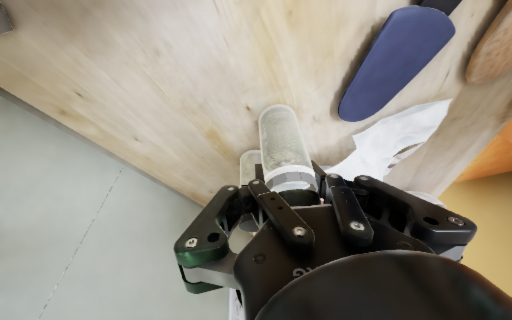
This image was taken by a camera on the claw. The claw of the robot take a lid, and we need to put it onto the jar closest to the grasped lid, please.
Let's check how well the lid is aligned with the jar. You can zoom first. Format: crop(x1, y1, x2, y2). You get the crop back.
crop(230, 130, 330, 230)
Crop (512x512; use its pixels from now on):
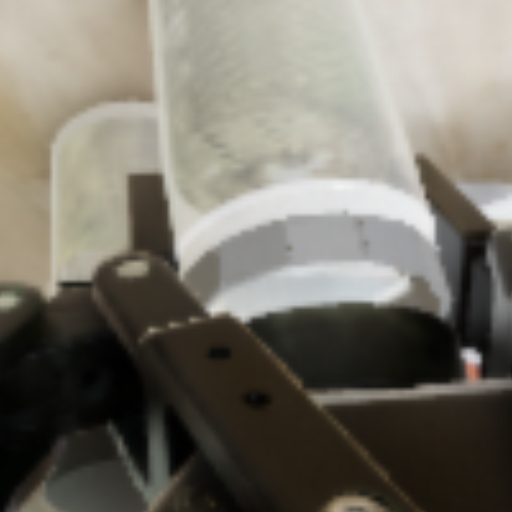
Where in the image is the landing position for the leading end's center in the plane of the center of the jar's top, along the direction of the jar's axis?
(305, 351)
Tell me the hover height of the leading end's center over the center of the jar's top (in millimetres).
3
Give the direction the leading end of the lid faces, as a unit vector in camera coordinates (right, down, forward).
[-0.07, -0.80, 0.59]
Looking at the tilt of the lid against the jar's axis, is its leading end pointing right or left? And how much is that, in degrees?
0°
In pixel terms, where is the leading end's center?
(308, 368)
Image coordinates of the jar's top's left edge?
(186, 351)
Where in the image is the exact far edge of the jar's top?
(325, 382)
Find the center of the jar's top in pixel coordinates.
(315, 329)
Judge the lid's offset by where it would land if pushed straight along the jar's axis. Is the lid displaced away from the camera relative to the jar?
Yes
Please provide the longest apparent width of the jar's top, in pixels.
265
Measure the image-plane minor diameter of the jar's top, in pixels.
122
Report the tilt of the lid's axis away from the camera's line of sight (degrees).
69
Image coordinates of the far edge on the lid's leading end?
(319, 414)
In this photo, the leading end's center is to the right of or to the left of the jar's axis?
Left
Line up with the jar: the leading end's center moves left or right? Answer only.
Right
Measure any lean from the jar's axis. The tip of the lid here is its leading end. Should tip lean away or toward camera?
away
